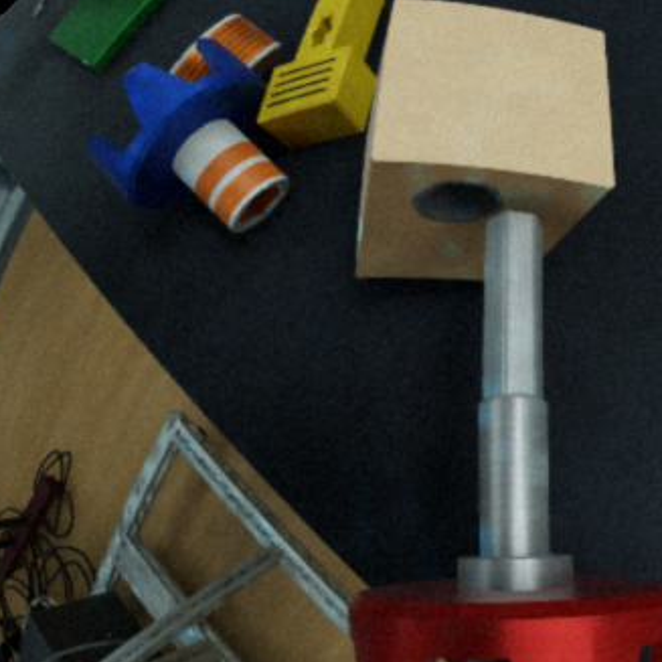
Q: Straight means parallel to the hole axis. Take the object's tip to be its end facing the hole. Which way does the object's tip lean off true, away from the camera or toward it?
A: Away

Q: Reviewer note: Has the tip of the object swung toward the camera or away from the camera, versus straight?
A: The tip has swung 5° away from the camera.

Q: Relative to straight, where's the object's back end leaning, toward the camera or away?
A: It's leaning toward the camera.

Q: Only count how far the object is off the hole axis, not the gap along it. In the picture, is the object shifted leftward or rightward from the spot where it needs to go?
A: It's shifted rightward.

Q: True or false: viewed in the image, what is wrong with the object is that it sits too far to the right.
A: True

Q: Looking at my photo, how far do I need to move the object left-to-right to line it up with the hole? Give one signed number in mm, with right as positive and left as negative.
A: -11 mm
